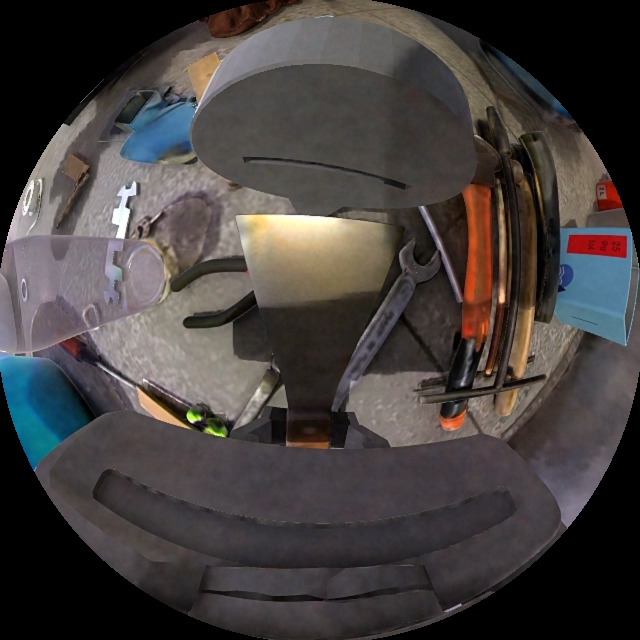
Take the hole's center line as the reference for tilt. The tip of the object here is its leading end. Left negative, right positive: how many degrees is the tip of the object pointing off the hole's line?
-3°
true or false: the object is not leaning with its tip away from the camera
true
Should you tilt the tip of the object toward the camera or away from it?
away
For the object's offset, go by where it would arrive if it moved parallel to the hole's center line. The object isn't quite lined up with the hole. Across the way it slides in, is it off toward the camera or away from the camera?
toward
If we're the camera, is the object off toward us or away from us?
toward us
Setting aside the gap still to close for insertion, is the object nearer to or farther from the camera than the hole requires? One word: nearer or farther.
nearer
